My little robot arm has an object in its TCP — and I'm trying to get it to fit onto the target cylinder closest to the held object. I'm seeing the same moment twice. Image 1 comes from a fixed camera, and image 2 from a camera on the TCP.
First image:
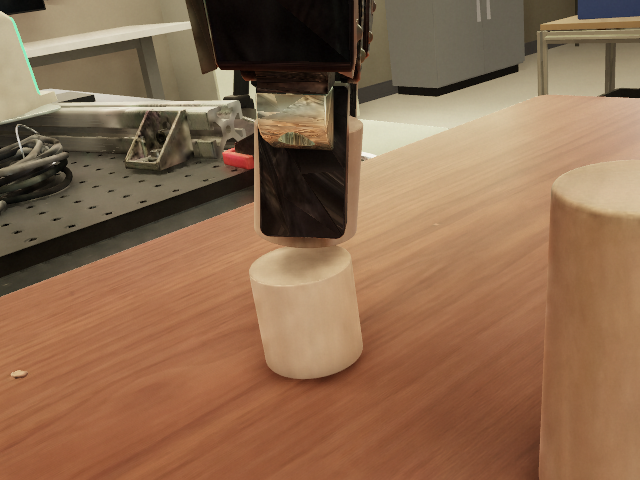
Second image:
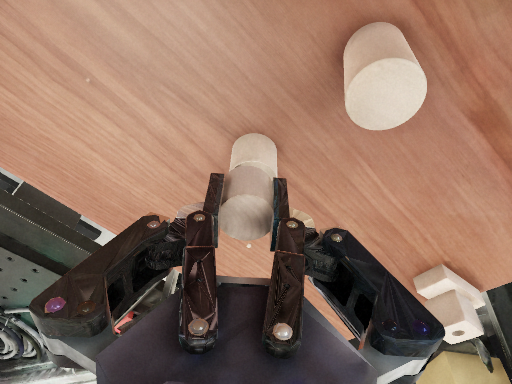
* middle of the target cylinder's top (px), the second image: [252, 181]
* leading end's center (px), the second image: [247, 187]
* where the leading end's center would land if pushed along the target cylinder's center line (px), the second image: [248, 177]
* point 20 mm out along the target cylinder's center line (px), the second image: [251, 204]
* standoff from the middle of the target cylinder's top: 9 mm
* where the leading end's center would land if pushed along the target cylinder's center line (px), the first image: [310, 257]
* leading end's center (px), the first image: [305, 227]
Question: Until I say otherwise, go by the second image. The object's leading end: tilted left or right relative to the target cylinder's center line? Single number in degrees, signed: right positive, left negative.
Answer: -1
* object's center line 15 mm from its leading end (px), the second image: [246, 202]
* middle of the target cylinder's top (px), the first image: [299, 262]
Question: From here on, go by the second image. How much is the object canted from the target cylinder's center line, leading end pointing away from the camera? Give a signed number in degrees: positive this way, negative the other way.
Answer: 10
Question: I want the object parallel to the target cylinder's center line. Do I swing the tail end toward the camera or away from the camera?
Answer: away
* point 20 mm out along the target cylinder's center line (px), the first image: [289, 194]
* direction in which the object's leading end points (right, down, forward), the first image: [-0.03, 0.92, 0.39]
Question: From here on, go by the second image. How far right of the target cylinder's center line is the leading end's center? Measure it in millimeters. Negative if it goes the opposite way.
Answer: -3
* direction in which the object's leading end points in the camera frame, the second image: [0.01, -0.53, 0.85]
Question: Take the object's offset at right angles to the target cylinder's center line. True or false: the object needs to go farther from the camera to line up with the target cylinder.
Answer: True
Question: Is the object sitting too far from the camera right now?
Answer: No
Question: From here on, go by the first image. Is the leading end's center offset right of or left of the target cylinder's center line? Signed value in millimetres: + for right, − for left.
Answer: 3
